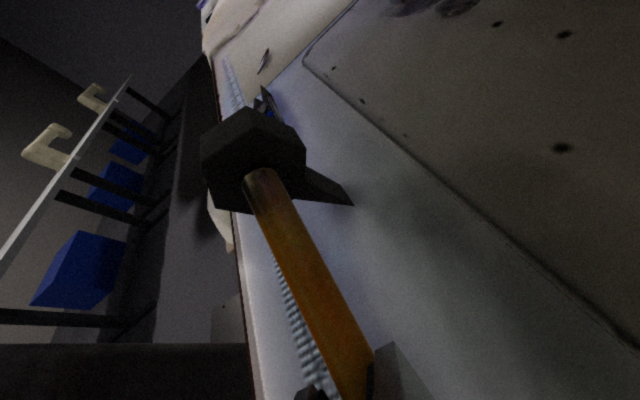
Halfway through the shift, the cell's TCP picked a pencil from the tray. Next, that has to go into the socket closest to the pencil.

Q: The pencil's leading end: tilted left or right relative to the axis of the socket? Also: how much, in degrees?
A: left, 8.6°
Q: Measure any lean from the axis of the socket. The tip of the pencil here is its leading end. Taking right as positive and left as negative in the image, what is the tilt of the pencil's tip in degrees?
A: -8.6°
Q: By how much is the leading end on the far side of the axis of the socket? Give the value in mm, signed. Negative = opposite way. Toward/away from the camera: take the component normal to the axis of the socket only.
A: -4
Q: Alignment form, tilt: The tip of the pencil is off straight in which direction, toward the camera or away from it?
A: The tip is off straight by 17.4° toward the camera.
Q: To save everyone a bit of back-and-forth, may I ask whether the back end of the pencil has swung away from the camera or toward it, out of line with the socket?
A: Away
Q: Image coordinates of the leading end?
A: (257, 177)
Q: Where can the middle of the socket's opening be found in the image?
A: (260, 179)
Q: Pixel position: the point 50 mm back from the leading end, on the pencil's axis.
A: (340, 339)
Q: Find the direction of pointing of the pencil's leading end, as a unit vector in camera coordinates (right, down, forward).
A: [-0.49, -0.78, 0.39]
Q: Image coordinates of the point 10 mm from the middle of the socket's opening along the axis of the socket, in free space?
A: (265, 198)
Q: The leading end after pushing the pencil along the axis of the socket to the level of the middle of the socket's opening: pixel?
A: (255, 170)
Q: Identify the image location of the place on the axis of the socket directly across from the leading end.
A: (262, 187)
